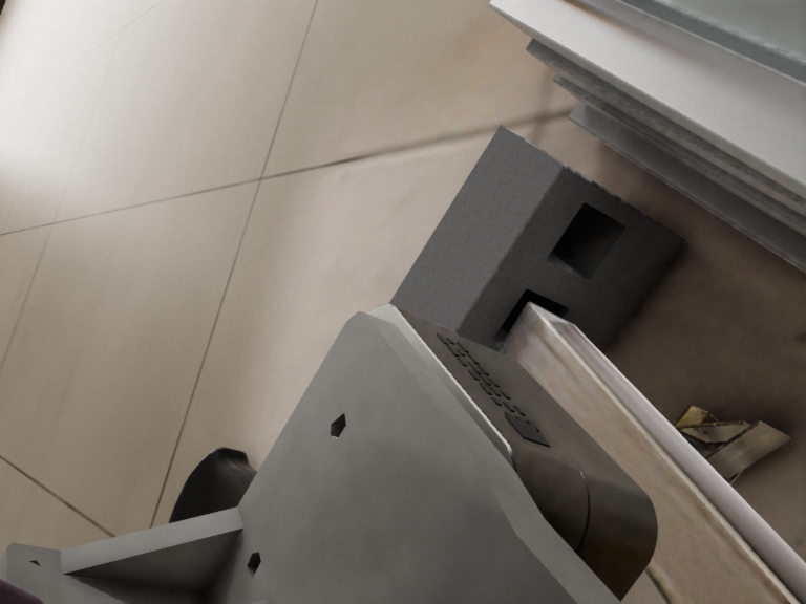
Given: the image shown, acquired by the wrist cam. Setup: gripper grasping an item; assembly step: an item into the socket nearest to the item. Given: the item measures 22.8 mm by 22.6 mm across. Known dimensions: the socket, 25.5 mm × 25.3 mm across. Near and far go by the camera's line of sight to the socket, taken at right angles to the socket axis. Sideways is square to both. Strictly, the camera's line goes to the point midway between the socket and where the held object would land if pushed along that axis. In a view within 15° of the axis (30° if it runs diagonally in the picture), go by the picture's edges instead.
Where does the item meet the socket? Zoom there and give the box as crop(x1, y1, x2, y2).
crop(430, 220, 710, 500)
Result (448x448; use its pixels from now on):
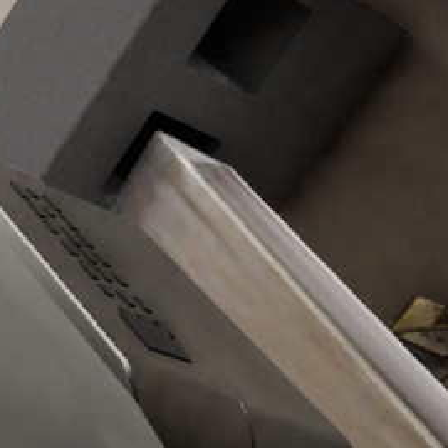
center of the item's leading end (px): (170, 189)
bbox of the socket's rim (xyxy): [95, 109, 223, 225]
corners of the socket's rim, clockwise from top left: (153, 109), (223, 141), (165, 225), (95, 197)
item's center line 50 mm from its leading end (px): (242, 277)
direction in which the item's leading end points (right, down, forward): [-0.14, -0.32, 0.94]
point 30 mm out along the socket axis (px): (228, 236)
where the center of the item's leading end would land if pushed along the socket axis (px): (154, 173)

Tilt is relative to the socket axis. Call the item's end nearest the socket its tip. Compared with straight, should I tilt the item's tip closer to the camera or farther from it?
Closer to the camera.

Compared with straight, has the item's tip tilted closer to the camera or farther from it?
Farther from the camera.

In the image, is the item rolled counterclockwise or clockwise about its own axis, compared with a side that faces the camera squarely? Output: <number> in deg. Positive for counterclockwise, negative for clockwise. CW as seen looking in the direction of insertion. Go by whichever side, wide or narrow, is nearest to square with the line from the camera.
21.5
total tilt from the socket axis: 19.6°
